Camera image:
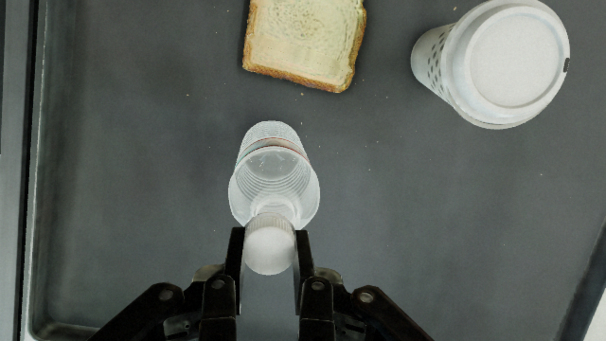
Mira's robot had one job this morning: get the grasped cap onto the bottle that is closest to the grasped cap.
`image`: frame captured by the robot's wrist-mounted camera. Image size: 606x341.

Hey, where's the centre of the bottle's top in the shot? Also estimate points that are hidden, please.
[275, 221]
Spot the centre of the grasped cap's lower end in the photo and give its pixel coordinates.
[269, 236]
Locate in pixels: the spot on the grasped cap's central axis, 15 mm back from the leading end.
[269, 250]
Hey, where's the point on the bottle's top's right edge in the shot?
[296, 221]
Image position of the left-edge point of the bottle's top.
[254, 221]
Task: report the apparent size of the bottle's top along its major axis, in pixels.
41 px
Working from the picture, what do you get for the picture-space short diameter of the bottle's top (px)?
38 px
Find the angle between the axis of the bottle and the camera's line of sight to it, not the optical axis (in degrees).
23 deg
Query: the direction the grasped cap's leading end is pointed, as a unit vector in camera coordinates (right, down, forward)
[-0.09, -0.29, 0.95]
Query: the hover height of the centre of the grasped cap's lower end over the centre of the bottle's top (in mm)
14.6 mm
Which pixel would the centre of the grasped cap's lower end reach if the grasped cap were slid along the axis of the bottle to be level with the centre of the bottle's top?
[269, 225]
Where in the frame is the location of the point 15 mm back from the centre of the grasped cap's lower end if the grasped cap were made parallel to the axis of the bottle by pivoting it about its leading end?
[268, 250]
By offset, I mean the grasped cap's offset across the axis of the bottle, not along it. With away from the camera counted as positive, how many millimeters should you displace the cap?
-2.0 mm
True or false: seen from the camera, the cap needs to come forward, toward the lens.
True
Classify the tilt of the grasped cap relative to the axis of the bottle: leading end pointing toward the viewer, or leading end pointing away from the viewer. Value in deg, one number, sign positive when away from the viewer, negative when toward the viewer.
-2
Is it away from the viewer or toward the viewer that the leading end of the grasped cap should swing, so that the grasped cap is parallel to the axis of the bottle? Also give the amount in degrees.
away, 2 deg
